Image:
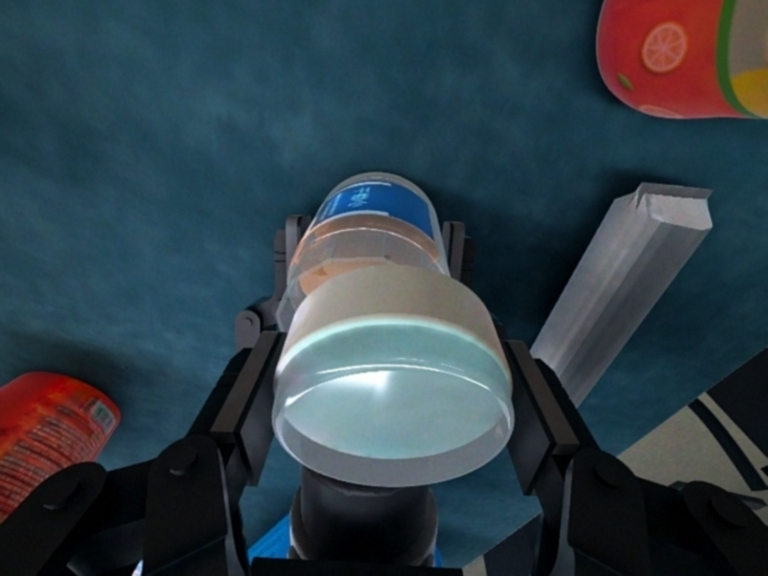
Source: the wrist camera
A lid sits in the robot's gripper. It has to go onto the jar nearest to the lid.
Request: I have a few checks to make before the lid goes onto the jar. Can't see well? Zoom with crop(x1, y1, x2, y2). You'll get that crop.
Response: crop(120, 126, 570, 576)
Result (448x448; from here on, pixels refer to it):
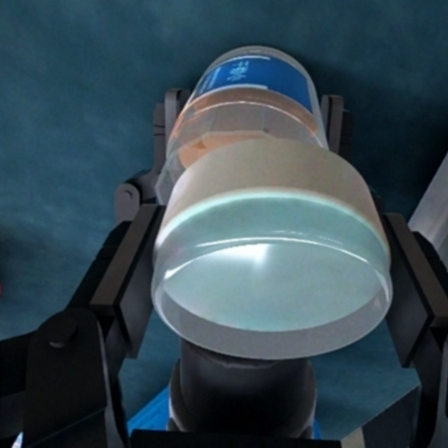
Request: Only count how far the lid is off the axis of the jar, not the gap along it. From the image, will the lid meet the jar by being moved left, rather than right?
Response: Yes
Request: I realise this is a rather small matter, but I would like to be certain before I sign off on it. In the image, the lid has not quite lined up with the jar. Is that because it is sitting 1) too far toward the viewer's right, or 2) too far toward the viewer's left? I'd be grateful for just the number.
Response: 1
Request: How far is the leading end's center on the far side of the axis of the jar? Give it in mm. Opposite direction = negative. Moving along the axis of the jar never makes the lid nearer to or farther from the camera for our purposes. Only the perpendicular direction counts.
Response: 2.0
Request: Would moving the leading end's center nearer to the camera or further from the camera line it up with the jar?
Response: nearer
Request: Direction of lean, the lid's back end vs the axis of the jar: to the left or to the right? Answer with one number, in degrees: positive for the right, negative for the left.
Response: 2
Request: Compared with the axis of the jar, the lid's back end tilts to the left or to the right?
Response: right
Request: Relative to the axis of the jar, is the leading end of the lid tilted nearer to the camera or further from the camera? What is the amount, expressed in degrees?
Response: nearer, 3 deg
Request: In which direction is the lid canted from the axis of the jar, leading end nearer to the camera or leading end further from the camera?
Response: nearer
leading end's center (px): (270, 219)
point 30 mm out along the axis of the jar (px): (233, 280)
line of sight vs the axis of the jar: 43 deg
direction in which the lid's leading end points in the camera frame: [0.01, -0.61, 0.79]
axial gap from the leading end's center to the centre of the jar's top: 4.1 mm
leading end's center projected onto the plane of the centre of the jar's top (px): (270, 211)
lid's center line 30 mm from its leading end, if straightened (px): (268, 301)
